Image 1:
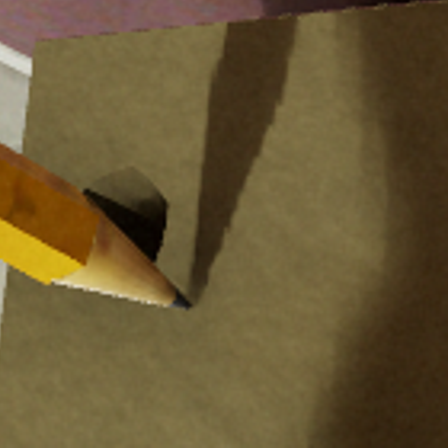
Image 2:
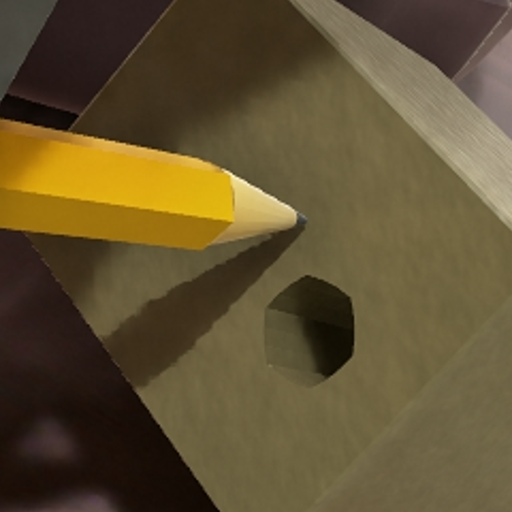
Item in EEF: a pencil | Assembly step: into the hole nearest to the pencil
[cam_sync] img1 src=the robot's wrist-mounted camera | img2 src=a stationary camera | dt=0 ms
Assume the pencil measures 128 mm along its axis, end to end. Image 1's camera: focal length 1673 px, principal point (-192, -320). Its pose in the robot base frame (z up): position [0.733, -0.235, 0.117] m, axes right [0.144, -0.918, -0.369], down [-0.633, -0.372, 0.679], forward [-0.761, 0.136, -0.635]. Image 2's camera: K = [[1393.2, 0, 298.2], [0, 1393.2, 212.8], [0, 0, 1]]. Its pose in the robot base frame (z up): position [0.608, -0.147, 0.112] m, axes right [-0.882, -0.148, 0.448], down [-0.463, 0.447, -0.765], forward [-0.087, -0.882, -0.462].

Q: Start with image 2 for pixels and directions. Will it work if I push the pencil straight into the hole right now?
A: Not yet. Swing the pencil's back end 6.1° toward the top of the picture, pivoting on its leading end. Shift the pencil 9.9 mm toward the bottom of the picture and 3.8 mm to the near side. Then guide it straight in.
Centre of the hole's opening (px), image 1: (118, 225)
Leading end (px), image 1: (188, 305)
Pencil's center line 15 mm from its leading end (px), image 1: (76, 243)
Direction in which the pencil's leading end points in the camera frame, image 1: [0.71, 0.52, 0.48]
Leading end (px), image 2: (305, 220)
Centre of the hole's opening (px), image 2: (308, 331)
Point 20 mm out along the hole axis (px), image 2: (184, 301)
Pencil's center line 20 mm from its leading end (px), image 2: (178, 200)
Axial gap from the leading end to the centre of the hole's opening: 0.3 mm
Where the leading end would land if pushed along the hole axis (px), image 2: (306, 221)
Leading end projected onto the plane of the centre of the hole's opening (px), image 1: (190, 306)
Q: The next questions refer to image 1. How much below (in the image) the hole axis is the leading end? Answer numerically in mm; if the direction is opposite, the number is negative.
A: 3.8
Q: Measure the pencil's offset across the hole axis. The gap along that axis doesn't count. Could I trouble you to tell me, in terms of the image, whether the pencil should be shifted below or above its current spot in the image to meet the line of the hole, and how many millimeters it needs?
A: Above, 3.8 mm
